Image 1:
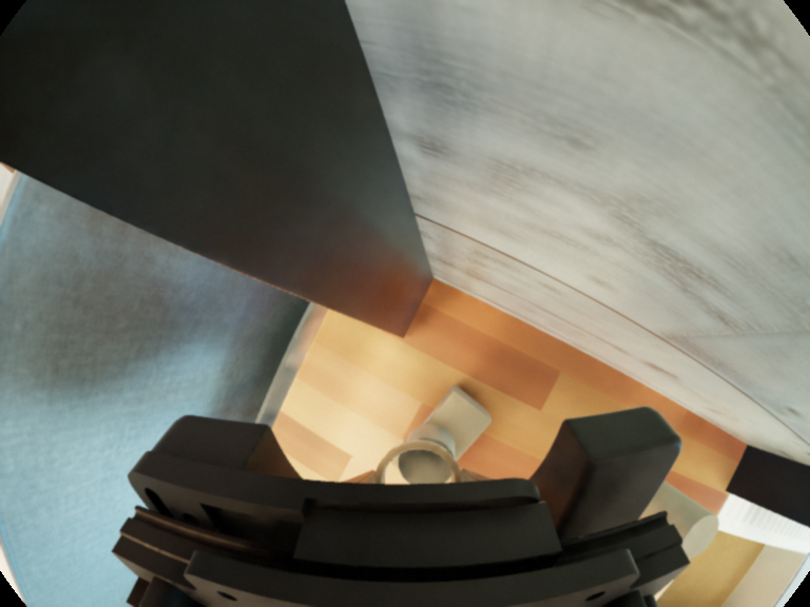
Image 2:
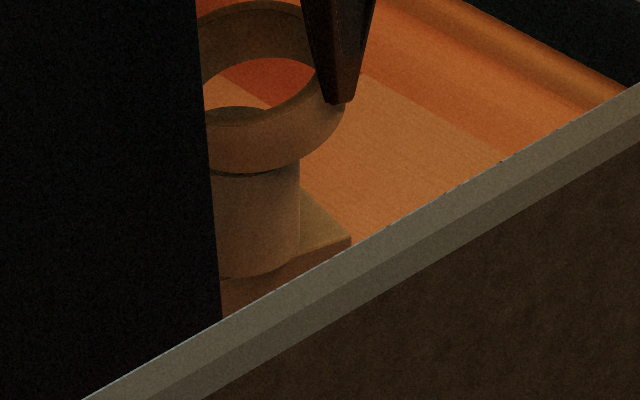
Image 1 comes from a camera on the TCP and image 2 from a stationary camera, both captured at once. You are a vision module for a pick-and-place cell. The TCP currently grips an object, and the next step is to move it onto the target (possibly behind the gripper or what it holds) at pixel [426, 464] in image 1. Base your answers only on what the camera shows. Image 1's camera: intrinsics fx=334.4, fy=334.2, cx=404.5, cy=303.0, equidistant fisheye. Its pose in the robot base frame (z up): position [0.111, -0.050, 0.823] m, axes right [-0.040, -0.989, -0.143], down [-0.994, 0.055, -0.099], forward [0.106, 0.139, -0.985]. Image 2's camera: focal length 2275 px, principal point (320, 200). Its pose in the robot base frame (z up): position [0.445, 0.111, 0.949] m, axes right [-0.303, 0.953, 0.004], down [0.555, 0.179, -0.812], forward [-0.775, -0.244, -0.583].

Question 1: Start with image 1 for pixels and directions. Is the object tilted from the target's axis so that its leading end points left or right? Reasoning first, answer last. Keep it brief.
Leading end at (418, 478)
10 mm back along its center line: (418, 482)
If it were straight, that would be at (416, 486)
The difference has a component of 1.1 px right
At about 2.14 px/mm, that's 1.1 / 2.14 = 0.5 mm
Its rear end leans asin(0.5 / 10) = 3° that way, so its leading end points left
Answer: left
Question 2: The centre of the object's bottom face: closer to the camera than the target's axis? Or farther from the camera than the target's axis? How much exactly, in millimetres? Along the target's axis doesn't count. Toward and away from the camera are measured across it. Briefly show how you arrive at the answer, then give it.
Image 1: leading end at (418, 478), target at (426, 464)
Image 2: leading end at (259, 109), target at (235, 140)
Let g be the gap along the axis, d the offset away from image 1's camera, and s the offset to the right in image 1
s ≈ -2.1 mm
In image 1 it looks 8.0 mm out along the axis: 0.38 g + 0.93 d + 0.01 s = 8.0
In image 2 it looks 6.8 mm out along the axis: 0.83 g + 0.46 d + 0.32 s = 6.8
Solving: g = 5.5 mm, d = 6.4 mm
Answer: farther, 6.4 mm
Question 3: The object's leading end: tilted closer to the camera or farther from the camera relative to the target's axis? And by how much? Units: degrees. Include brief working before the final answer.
Leading end at (418, 478)
10 mm back along its center line: (418, 482)
If it were straight, that would be at (416, 486)
The difference has a component of 4.7 px closer to the camera
At about 1.85 px/mm, that's 4.7 / 1.85 = 2.5 mm
Its rear end leans asin(2.5 / 10) = 14° that way, so its leading end points farther from the camera
Answer: farther, 14°
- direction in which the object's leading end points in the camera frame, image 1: [0.04, 0.34, 0.94]
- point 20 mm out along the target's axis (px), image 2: (233, 64)
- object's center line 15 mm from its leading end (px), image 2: (245, 61)
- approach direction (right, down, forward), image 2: [0.00, 0.81, 0.58]
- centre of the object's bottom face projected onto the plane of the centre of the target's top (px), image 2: (259, 129)
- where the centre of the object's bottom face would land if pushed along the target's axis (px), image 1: (419, 474)
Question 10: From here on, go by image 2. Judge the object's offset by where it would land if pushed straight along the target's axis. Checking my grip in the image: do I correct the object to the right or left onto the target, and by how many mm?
Left, 5.4 mm
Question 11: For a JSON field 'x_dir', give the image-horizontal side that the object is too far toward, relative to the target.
right
